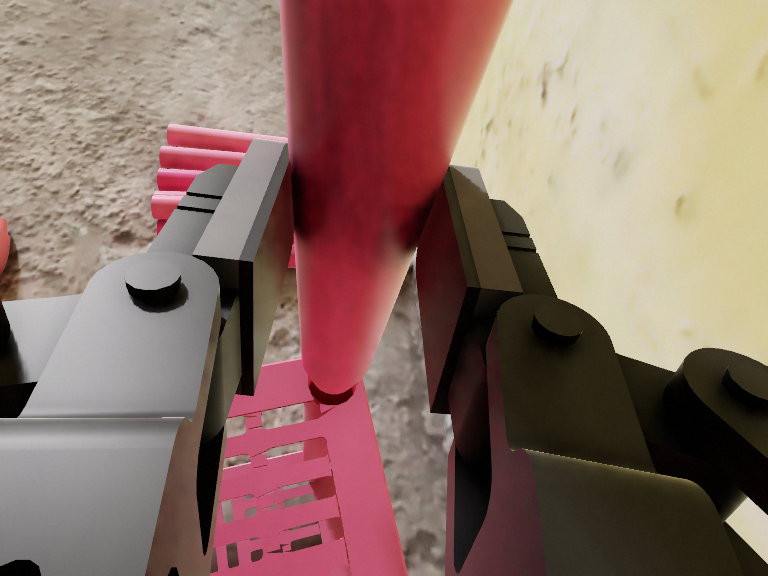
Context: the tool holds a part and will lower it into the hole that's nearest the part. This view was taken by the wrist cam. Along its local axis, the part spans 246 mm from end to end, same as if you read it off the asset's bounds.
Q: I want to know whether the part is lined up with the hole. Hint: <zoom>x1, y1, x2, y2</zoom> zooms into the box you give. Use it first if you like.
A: <zoom>230, 300, 390, 460</zoom>
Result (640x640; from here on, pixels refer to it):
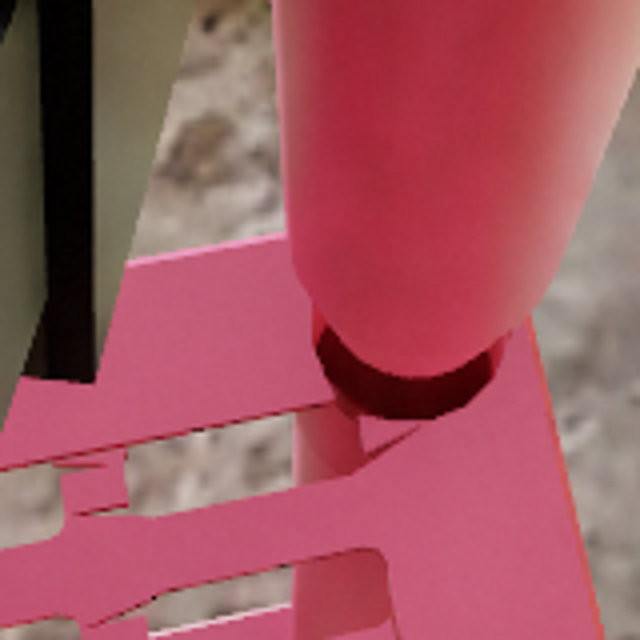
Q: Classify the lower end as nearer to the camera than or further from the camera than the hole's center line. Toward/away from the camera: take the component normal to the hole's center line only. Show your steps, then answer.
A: Lower end at (416, 286), hole at (410, 324)
Gap along the axis ≈ 22.7 mm
Pushed straight in, it lands at (405, 348)
Its miss has a component of 25.1 px nearer to the camera
Scale that way ≈ 9.06 px/mm
Offset = 25.1 / 9.06 = 2.8 mm
=> nearer
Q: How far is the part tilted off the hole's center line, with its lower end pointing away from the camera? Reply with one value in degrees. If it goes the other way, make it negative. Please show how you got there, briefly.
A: Lower end at (416, 286)
50 mm back along its center line: (441, 128)
If it were straight, that would be at (451, 97)
The difference has a component of 32.3 px nearer to the camera
At about 12.02 px/mm, that's 32.3 / 12.02 = 2.7 mm
Its rear end leans asin(2.7 / 50) = 3° that way, so its lower end points further from the camera
=> 3
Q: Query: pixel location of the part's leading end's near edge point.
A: (400, 376)
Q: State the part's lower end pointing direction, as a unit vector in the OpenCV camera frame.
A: [-0.12, 0.39, 0.91]
